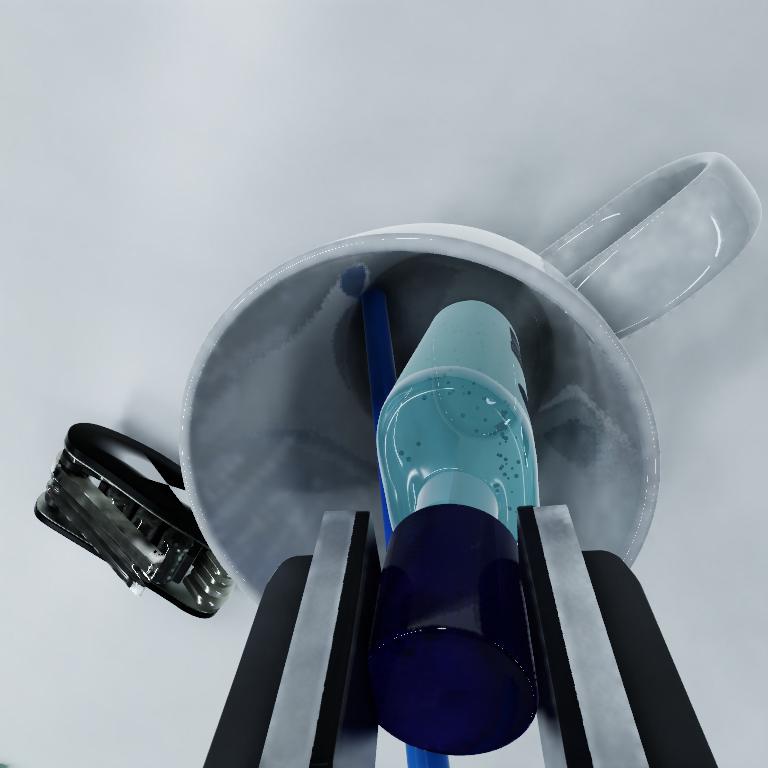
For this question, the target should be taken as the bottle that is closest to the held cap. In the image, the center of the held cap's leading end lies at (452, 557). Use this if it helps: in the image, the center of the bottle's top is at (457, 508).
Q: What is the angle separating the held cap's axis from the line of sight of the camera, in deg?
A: 40 deg
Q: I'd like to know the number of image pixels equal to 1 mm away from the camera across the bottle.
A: 4.6
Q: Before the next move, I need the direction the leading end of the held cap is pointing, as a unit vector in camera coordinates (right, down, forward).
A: [0.15, -0.39, 0.91]
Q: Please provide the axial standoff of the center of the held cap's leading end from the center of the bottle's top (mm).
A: 12.6 mm
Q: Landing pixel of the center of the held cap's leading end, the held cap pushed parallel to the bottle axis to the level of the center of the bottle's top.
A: (458, 517)
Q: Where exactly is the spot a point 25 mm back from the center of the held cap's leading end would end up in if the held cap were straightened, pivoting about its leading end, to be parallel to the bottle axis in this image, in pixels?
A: (435, 676)
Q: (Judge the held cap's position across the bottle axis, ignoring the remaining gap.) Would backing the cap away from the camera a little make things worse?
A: Yes
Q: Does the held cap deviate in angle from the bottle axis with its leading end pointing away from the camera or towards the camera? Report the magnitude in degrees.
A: towards, 4 deg
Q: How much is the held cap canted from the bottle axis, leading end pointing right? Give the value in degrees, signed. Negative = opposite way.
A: -4
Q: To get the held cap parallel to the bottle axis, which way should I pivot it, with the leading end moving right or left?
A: right
